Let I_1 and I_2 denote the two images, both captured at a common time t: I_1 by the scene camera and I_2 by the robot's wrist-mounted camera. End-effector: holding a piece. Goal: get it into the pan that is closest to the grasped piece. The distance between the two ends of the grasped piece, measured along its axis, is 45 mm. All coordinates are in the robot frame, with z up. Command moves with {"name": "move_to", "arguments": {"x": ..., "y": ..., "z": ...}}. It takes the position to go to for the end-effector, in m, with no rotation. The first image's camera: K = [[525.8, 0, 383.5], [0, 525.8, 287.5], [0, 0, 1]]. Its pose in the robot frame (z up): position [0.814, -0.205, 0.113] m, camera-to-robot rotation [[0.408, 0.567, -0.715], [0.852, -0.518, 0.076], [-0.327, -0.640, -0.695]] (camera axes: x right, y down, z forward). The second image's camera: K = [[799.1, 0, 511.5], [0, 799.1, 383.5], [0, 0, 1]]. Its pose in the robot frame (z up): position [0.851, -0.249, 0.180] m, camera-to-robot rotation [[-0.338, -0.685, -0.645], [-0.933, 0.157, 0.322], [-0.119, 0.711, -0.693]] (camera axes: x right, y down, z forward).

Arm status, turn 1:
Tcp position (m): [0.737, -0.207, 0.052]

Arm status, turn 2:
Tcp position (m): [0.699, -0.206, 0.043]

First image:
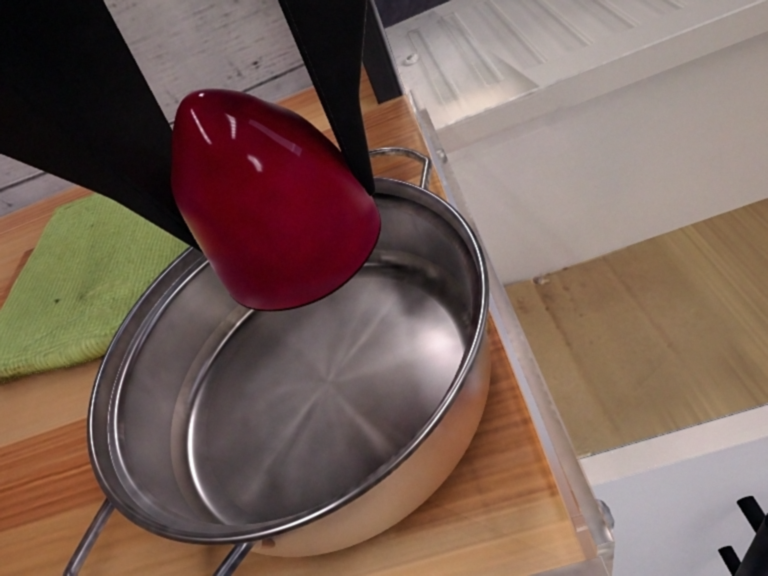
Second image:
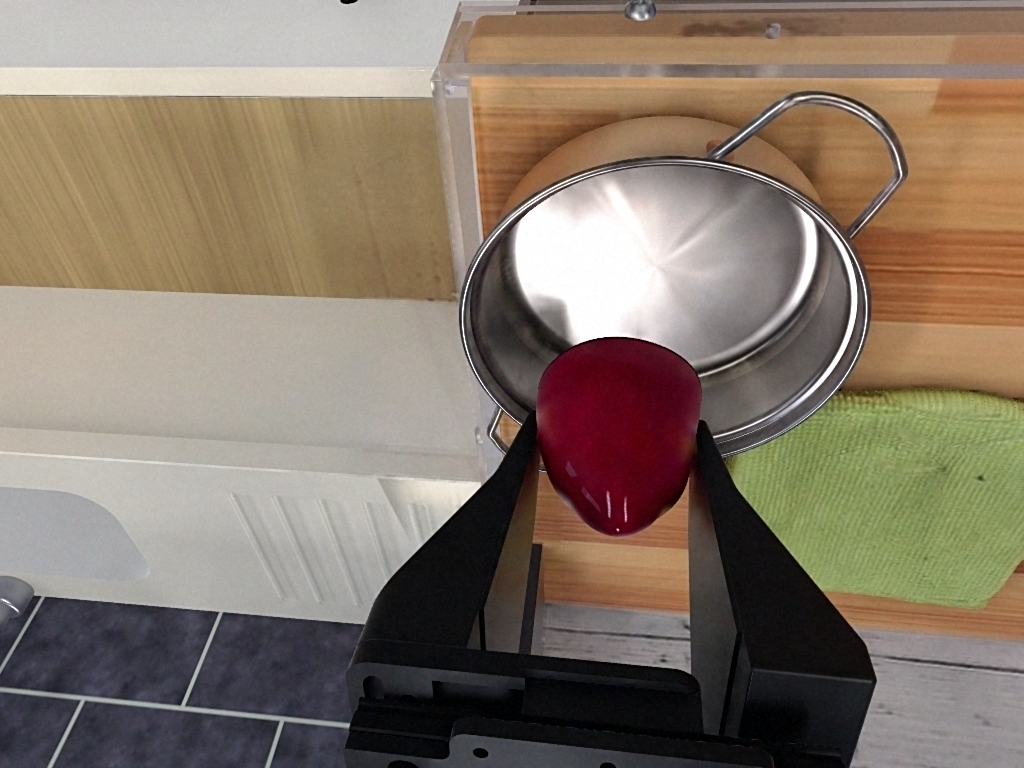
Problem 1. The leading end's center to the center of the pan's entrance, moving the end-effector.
{"name": "move_to", "arguments": {"x": 0.714, "y": -0.219, "z": 0.041}}

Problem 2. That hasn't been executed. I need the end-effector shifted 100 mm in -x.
{"name": "move_to", "arguments": {"x": 0.599, "y": -0.206, "z": 0.043}}
